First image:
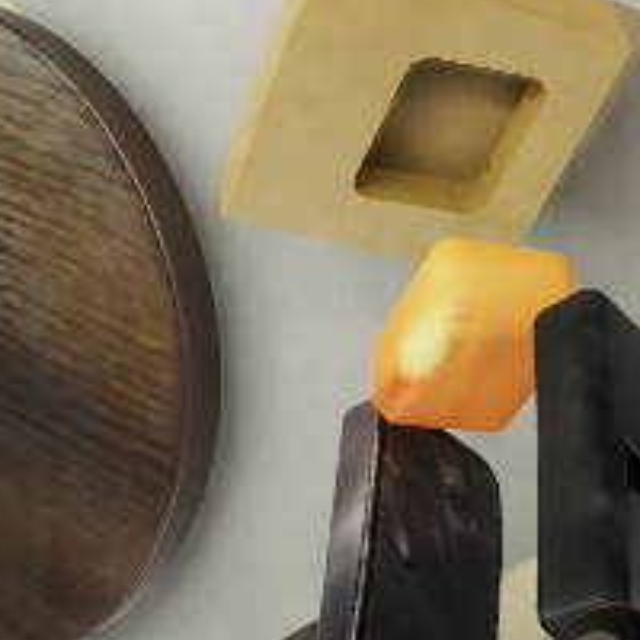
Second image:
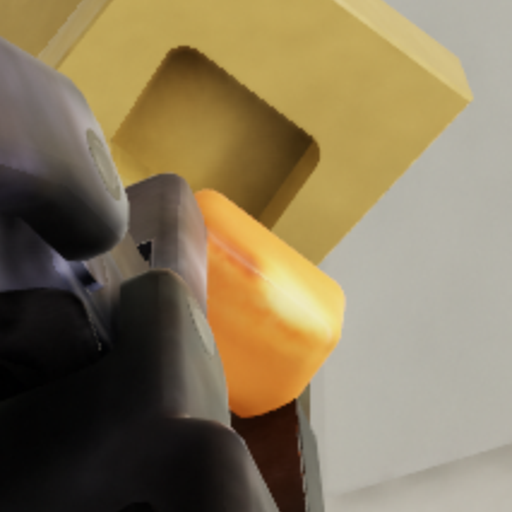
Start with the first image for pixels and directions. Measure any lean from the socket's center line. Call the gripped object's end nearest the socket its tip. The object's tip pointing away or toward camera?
toward

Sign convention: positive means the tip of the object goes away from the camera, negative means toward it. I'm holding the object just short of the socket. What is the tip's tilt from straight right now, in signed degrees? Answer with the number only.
-5

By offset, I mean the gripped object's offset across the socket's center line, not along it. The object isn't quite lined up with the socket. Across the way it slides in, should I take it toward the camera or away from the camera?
away

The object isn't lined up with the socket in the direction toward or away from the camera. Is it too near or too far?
Too near
